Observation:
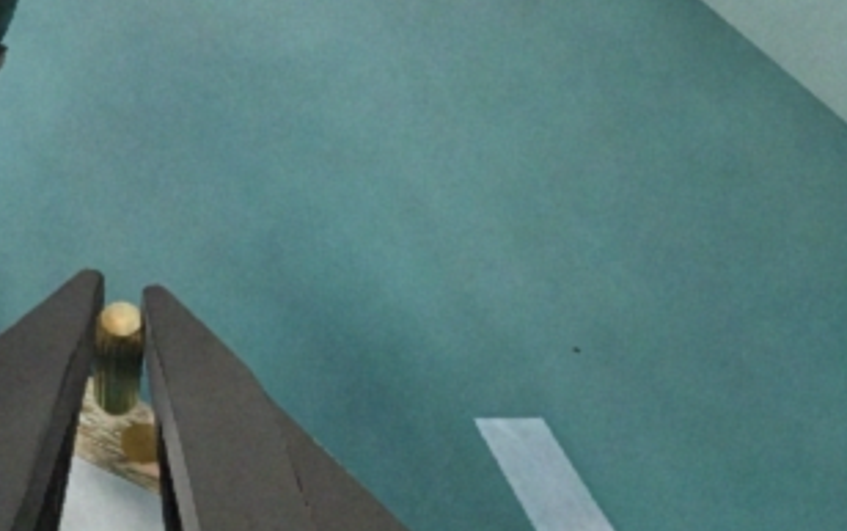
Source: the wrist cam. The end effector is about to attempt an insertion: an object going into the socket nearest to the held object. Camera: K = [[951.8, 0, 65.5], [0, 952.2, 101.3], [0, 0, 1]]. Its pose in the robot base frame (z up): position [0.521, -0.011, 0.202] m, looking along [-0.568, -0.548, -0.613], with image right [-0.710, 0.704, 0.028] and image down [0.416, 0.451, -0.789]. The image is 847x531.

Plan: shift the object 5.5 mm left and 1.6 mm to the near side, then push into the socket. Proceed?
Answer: No. That move goes the wrong way. Tilt the object's tail end 6° to the far side, pivoting on its lower end. Shift the object 5.5 mm right and 1.6 mm to the near side. Then guide it straight in.
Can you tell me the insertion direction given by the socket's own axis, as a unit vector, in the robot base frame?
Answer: [0.00, 0.00, -1.00]
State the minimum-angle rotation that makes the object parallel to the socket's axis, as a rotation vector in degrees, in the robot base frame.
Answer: [3, -5, 0]
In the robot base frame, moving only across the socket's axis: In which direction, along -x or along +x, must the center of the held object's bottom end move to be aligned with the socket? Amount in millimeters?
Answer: -x, 2.0 mm
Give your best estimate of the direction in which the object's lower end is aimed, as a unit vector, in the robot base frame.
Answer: [-0.09, -0.05, -0.99]
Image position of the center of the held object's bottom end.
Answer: [115, 400]
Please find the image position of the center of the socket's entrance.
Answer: [143, 443]
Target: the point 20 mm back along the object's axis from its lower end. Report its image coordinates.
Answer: [120, 334]
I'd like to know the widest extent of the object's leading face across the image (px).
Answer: 42 px
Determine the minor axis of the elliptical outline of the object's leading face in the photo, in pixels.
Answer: 38 px
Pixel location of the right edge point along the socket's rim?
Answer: [166, 446]
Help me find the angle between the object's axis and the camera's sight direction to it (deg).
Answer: 29°
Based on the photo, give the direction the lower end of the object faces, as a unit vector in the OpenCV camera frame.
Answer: [0.00, 0.73, 0.69]
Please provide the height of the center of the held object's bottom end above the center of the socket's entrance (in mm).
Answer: 8.7 mm
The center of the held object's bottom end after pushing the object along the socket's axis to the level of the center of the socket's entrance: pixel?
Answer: [112, 430]
